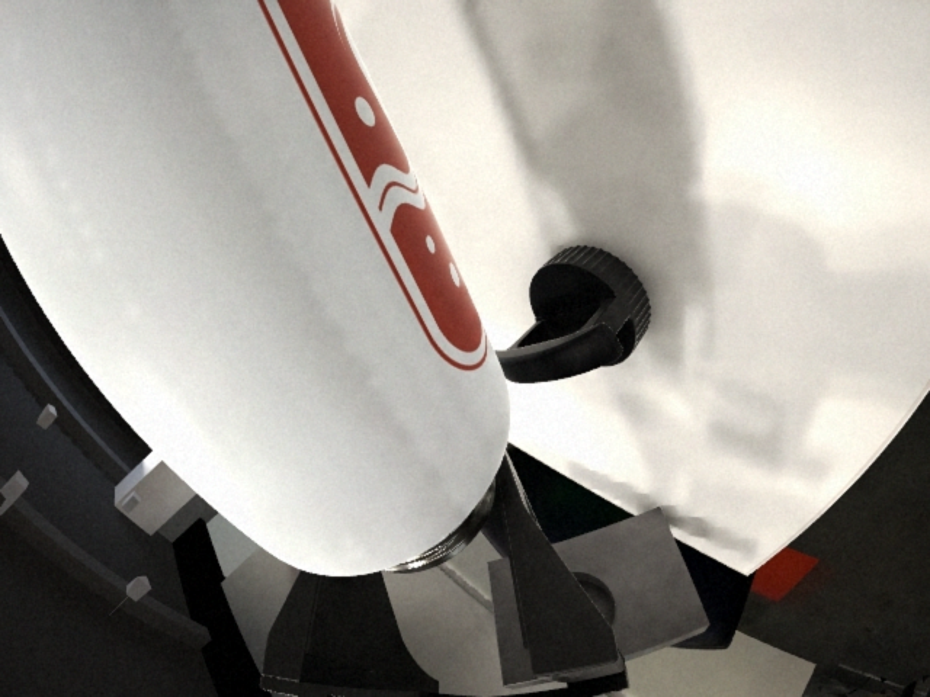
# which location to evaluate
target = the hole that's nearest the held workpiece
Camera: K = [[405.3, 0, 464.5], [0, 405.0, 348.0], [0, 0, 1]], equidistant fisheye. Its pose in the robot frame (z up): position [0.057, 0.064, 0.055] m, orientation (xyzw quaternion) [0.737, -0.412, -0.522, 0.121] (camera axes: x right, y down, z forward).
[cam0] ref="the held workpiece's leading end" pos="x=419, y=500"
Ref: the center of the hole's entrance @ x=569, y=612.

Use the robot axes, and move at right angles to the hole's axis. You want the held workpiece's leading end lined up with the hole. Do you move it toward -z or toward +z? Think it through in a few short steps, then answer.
Move to the right ≈ 21.7 mm, along [0.42, -0.56, -0.71]
Move toward the bottom of the picture ≈ -16.7 mm, along [0.43, -0.57, 0.70]
z: 21.7 × -0.71 + -16.7 × 0.7 = -27.1 mm
Final answer: -z
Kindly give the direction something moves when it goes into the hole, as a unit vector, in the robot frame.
[-0.80, -0.60, 0.00]
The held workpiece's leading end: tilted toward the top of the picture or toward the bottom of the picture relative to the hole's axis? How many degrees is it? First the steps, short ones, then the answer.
Leading end at x=419, y=500
50 mm back along its center line: x=341, y=403
If it were straight, that would be at x=345, y=405
The difference has a component of 2.4 px toward the top of the picture
At about 2.54 px/mm, that's 2.4 / 2.54 = 0.9 mm
Its tail end leans asin(0.9 / 50) = 1° that way, so its leading end points toward the bottom of the picture
Final answer: 1° down
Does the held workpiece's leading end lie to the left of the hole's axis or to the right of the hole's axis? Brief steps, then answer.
Leading end at x=419, y=500, hole at x=569, y=612
Gap along the axis ≈ 228.3 mm
Pushed straight in, it lands at x=544, y=636
Its miss has a component of 26.9 px to the left
Scale that way ≈ 1.24 px/mm
Offset = 26.9 / 1.24 = 21.7 mm
Final answer: Left
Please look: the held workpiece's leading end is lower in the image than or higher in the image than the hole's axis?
Lower
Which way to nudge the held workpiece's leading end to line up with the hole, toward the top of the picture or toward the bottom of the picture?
Up
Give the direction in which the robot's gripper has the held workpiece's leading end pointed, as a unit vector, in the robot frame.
[-0.78, -0.63, -0.01]
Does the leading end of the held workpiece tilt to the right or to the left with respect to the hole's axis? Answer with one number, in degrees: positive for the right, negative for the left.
2
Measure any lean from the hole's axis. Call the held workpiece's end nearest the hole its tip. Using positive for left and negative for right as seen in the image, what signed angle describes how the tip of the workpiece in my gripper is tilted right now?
-2°
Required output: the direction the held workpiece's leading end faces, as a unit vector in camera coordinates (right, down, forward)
[0.37, 0.77, 0.52]
